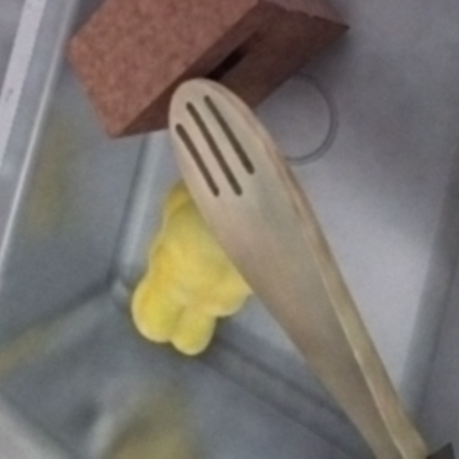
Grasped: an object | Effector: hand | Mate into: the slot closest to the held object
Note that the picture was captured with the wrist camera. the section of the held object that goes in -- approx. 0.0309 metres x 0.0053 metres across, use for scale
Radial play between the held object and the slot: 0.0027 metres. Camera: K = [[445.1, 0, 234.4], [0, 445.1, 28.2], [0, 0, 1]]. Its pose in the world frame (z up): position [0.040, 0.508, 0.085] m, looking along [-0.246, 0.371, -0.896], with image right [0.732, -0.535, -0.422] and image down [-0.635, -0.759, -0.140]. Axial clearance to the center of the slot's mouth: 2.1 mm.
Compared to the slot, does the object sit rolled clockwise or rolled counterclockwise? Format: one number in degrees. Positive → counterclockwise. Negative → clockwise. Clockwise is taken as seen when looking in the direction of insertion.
15
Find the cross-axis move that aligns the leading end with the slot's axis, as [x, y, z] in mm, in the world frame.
[6.3, 0.0, -17.4]
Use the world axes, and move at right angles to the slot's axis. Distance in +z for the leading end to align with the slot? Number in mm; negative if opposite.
-17
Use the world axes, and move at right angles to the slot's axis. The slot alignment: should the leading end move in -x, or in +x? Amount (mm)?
+x, 6 mm
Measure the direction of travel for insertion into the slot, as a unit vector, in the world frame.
[0.00, 1.00, 0.00]
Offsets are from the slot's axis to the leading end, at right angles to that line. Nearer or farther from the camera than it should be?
nearer
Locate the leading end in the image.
(180,86)
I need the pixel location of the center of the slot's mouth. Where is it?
(221,70)
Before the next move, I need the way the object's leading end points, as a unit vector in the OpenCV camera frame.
[-0.53, -0.77, 0.36]
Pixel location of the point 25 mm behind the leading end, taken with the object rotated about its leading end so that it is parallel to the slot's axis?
(228,165)
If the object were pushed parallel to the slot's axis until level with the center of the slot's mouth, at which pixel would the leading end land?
(176,80)
